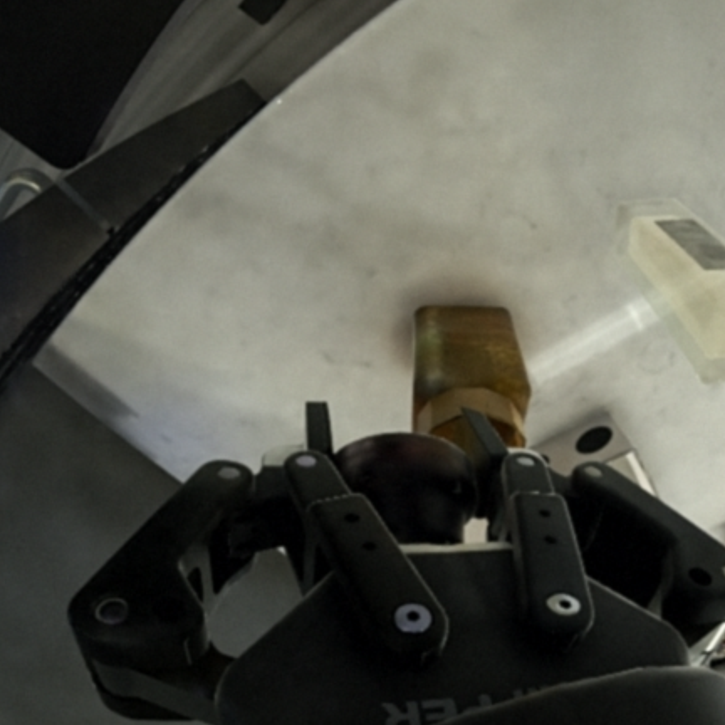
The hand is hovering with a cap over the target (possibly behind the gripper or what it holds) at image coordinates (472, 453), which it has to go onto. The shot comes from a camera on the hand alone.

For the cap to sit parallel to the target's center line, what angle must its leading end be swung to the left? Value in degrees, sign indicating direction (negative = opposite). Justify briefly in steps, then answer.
Leading end at (397, 474)
20 mm back along its center line: (399, 530)
If it were straight, that would be at (395, 528)
The difference has a component of 3.5 px to the right
At about 3.54 px/mm, that's 3.5 / 3.54 = 1.0 mm
Its tail end leans asin(1.0 / 20) = 3° that way, so its leading end points to the left
So: -3
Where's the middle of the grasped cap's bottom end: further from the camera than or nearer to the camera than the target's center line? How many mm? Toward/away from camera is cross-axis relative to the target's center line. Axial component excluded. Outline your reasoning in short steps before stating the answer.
Leading end at (397, 474), target at (472, 453)
Gap along the axis ≈ 19.5 mm
Pushed straight on, it lands at (398, 429)
Its miss has a component of 29.3 px nearer to the camera
Scale that way ≈ 2.03 px/mm
Offset = 29.3 / 2.03 = 14.4 mm
So: 14.4 mm nearer
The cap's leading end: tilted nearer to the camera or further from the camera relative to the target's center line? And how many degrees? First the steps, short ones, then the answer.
If it were straight, the cap would be seen about 50° from end-on
It's seen about 54° from end-on
Its tail end leans 54 - 50 = 4° further from the camera, so its leading end points nearer to the camera
So: 4° nearer
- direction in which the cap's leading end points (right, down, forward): [0.07, -0.69, 0.72]
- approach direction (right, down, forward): [0.13, -0.65, 0.75]
